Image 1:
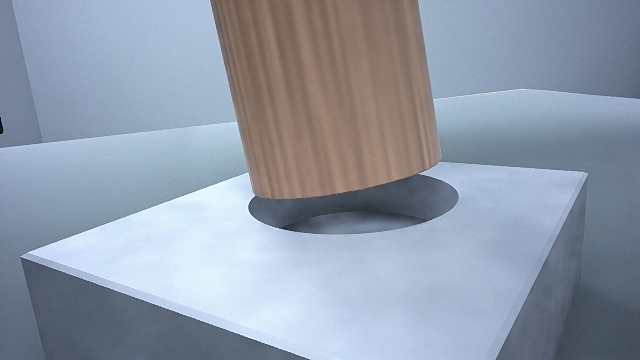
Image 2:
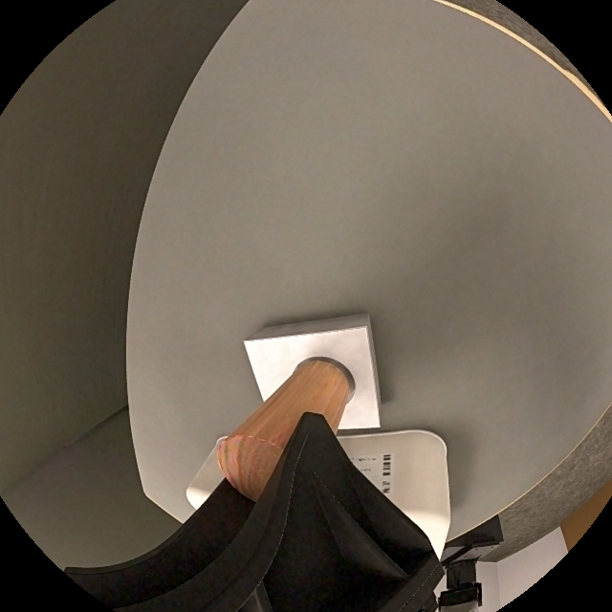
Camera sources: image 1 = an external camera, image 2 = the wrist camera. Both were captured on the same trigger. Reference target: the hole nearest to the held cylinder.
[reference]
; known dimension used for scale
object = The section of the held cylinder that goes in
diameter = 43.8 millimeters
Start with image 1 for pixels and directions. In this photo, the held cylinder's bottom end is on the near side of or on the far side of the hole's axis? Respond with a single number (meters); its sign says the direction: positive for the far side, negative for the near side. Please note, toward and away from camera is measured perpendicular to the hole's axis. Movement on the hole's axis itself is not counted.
0.000
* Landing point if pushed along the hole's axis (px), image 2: (321, 384)
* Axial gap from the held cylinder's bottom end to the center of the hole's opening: 0.006 m
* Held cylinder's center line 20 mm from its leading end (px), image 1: (330, 86)
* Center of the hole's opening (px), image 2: (322, 385)
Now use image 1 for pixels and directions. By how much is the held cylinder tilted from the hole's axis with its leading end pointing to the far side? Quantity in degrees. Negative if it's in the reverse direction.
-5
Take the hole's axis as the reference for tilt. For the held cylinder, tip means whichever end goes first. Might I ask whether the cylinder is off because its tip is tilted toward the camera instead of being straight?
Yes
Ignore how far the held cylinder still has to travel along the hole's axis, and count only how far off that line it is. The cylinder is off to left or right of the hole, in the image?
Left
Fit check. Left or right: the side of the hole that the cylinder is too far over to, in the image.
Left
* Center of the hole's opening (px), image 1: (351, 195)
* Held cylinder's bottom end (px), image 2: (319, 388)
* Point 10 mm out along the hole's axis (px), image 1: (349, 154)
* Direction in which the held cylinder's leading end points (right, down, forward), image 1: [0.19, 0.97, 0.17]
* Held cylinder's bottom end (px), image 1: (346, 173)
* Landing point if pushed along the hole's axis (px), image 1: (347, 196)
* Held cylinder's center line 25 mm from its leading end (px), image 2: (309, 405)
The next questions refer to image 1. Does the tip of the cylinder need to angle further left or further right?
Further left
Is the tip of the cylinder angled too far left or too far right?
Too far right
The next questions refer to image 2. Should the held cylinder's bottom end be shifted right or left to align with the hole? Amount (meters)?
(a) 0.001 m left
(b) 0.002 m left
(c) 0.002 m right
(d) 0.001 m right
d
